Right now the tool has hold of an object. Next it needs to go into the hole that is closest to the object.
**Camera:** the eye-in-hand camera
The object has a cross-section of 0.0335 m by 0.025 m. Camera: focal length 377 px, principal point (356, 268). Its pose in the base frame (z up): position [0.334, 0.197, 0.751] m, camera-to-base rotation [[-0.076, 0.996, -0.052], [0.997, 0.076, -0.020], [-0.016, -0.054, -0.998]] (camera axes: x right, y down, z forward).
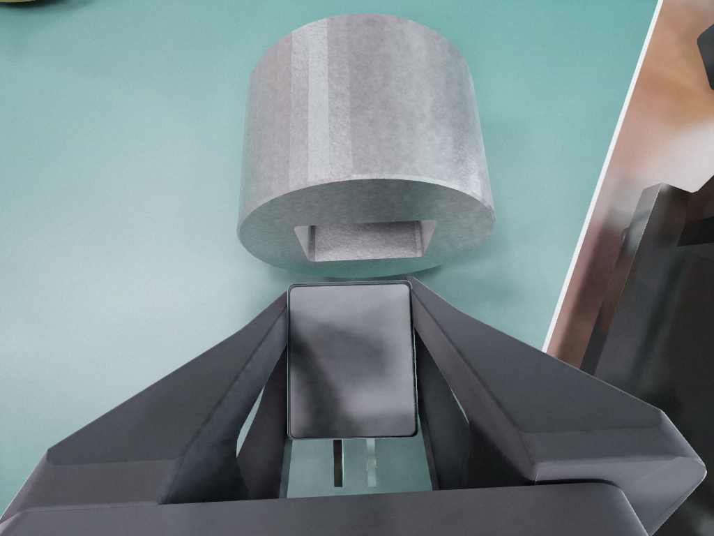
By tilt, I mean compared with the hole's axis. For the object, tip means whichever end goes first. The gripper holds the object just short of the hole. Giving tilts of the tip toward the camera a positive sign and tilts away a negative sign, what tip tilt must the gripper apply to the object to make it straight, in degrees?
-10.0°
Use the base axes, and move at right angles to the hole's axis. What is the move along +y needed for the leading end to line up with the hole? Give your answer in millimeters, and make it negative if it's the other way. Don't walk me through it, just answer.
4.5
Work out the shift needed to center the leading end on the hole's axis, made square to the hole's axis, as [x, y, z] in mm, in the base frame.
[-4.0, 4.5, 13.1]
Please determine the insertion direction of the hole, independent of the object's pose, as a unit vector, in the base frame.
[-0.96, -0.12, -0.26]
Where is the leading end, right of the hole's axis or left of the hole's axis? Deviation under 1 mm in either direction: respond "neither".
left
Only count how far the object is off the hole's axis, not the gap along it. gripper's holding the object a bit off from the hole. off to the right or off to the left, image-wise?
to the left
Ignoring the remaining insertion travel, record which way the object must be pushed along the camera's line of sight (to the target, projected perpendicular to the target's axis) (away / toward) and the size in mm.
Toward, 13.6 mm
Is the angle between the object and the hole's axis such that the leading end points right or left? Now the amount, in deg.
right, 0.7°
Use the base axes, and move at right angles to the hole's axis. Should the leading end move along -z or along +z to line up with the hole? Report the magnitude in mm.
+z, 13.1 mm
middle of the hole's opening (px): (365, 243)
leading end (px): (350, 285)
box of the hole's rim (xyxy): [292, 219, 438, 261]
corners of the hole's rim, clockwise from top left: (292, 226), (438, 219), (423, 256), (309, 261)
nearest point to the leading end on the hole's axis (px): (367, 270)
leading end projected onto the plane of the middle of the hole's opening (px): (349, 260)
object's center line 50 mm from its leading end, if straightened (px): (356, 474)
